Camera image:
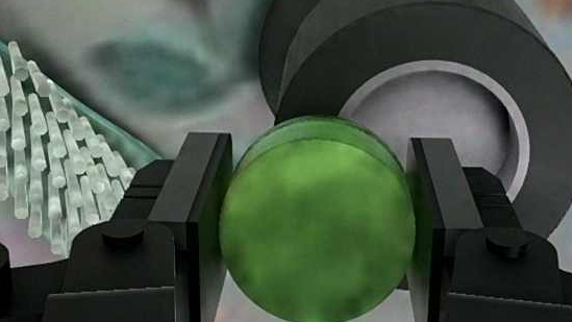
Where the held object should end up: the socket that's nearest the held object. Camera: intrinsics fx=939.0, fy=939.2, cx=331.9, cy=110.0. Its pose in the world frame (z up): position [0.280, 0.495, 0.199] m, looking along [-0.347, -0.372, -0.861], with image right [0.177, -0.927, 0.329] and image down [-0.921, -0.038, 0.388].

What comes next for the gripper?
Swing the held object's rear end 10° away from the viewer, pivoting on its leading end. Move the held object 20 mm to the right. Then slide it straight in.

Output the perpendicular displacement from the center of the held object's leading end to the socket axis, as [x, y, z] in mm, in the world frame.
[5.8, -17.6, 6.4]

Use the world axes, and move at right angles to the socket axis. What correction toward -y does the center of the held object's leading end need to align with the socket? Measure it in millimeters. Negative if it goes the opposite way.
18

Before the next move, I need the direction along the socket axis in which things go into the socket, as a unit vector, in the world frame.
[0.00, -0.34, -0.94]

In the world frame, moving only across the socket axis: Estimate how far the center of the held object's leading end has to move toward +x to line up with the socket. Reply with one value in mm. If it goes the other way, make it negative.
6

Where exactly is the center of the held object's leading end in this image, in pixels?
[319, 203]

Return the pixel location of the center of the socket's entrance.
[428, 156]

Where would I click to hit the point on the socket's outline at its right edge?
[519, 148]

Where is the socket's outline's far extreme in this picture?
[433, 236]

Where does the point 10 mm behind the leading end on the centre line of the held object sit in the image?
[318, 221]

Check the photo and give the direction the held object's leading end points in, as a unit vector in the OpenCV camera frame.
[0.01, -0.18, 0.98]

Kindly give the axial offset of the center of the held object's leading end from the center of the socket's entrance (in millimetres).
15

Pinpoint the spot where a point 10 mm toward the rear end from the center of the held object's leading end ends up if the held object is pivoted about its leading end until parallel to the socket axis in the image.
[318, 232]

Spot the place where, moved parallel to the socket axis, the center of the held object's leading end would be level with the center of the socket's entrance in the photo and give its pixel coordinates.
[321, 167]

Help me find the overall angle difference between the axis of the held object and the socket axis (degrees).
10

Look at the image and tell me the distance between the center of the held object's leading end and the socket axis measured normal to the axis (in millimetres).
20
